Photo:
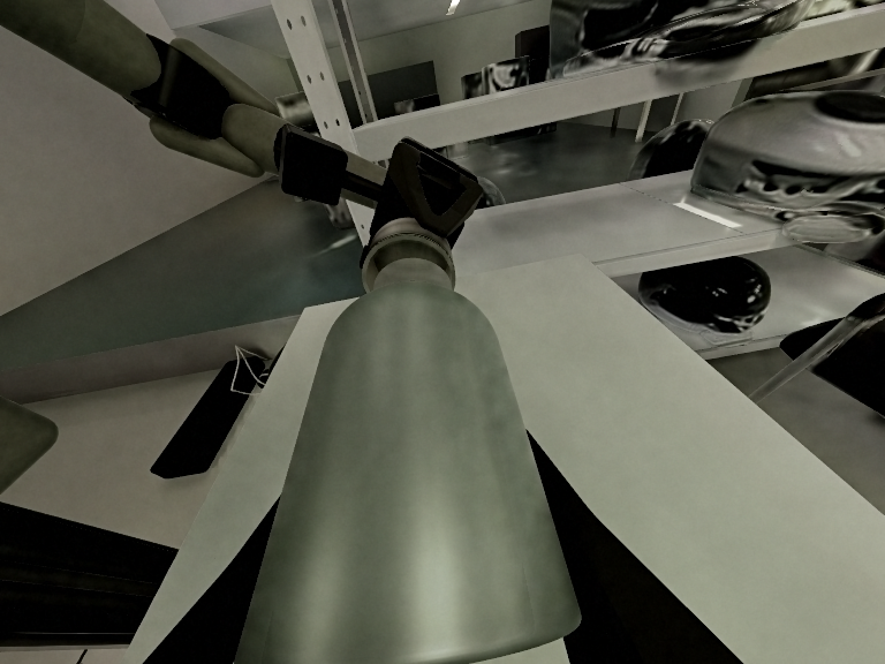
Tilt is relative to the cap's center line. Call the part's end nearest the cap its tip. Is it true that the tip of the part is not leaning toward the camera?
No
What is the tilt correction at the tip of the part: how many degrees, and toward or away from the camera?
5.8° away from the camera
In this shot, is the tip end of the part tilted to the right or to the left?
It's tilted to the left.
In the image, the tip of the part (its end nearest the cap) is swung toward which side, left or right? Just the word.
left
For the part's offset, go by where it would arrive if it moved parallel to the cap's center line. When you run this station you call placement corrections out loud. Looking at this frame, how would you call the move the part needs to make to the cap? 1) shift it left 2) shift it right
1
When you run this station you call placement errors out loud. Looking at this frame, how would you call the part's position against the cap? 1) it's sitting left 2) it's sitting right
2
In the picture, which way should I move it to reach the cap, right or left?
left
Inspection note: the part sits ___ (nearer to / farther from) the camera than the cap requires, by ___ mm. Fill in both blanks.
Farther from, 2.8 mm
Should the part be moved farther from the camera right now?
No
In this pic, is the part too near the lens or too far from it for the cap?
Too far
